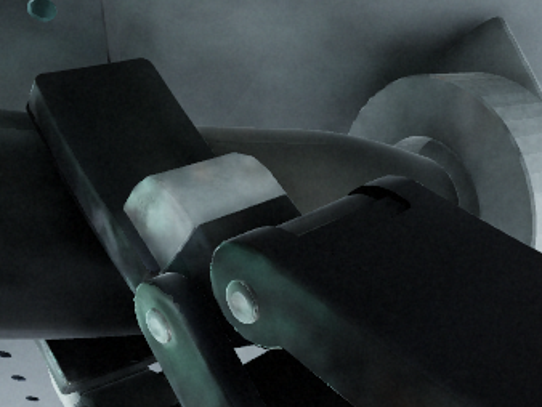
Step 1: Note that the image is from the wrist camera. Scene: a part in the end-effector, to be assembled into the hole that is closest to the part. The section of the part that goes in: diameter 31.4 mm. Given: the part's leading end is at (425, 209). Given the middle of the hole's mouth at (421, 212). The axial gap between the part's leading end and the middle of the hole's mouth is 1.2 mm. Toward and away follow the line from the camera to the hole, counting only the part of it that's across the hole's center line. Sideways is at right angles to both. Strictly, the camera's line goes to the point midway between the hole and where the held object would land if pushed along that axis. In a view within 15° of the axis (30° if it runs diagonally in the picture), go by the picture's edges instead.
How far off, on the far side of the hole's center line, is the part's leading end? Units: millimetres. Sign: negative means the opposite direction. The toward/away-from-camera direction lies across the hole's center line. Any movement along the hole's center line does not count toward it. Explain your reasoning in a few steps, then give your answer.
Leading end at (425, 209), hole at (421, 212)
Gap along the axis ≈ 1.2 mm
Pushed straight in, it lands at (428, 209)
Its miss has a component of 7.7 px closer to the camera
Scale that way ≈ 2.95 px/mm
Offset = 7.7 / 2.95 = 2.6 mm
=> -2.6
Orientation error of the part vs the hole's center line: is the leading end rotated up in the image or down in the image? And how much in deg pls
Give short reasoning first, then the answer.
Leading end at (425, 209)
50 mm back along its center line: (236, 224)
If it were straight, that would be at (238, 240)
The difference has a component of 15.2 px up in the image
At about 5.06 px/mm, that's 15.2 / 5.06 = 3.0 mm
Its tail end leans asin(3.0 / 50) = 3° that way, so its leading end points down in the image
=> Down, 3 degrees
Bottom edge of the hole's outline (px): (435, 286)
